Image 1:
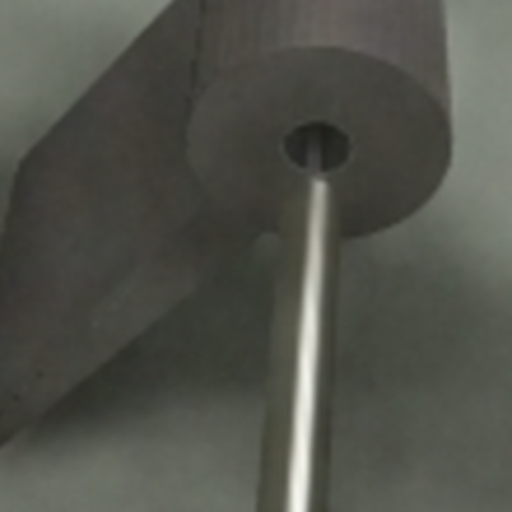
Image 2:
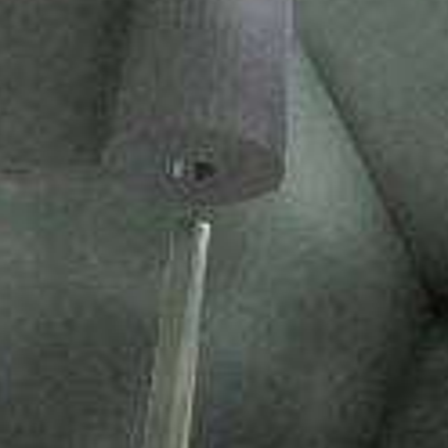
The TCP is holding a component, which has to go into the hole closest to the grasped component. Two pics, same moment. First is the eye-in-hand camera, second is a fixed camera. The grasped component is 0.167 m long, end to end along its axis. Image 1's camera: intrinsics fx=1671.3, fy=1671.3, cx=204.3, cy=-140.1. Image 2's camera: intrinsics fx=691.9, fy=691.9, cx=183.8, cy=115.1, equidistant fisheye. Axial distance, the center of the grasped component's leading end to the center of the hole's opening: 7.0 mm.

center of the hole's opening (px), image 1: (318, 147)
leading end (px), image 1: (313, 190)
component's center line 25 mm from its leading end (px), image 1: (296, 464)
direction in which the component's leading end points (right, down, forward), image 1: [0.10, -0.57, 0.82]
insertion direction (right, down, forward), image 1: [0.08, -0.56, 0.83]
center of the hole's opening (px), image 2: (192, 170)
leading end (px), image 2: (194, 221)
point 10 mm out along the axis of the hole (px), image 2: (184, 250)
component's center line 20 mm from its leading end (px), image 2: (173, 399)
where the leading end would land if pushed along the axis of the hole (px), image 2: (200, 164)
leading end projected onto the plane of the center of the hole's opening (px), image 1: (315, 129)
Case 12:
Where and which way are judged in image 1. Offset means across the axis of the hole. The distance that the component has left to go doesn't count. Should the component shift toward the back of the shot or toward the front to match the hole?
Toward the back
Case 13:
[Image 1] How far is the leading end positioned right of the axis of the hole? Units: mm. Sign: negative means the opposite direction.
-0.3
